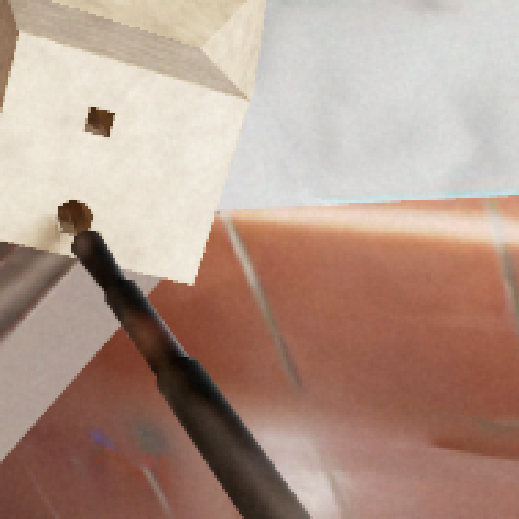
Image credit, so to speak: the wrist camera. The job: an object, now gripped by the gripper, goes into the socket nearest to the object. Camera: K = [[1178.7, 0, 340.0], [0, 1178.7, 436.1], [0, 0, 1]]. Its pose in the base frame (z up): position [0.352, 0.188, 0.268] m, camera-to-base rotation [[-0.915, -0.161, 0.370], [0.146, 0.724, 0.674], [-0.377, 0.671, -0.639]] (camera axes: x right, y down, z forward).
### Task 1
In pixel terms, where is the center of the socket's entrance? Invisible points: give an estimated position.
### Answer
(74, 218)
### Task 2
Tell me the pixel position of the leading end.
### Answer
(86, 242)
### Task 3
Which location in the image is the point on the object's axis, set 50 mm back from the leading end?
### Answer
(187, 388)
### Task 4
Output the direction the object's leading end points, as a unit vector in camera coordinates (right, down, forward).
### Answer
[-0.48, -0.59, 0.65]
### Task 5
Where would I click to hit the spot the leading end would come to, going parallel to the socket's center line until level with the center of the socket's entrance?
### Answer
(80, 225)
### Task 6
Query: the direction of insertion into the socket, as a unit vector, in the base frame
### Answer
[0.65, 0.18, -0.74]
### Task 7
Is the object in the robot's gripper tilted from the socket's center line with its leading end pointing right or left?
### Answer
left
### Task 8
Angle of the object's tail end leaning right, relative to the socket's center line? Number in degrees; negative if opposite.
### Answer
10
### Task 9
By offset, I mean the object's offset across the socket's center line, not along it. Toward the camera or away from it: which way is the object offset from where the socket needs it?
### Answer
Away
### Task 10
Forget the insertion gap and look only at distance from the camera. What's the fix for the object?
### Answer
Move it toward the camera.
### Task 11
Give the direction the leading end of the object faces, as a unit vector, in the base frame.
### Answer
[0.77, -0.06, -0.63]
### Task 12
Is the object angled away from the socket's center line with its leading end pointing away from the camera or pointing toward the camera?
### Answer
toward
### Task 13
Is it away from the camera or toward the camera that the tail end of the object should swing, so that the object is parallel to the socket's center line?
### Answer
toward
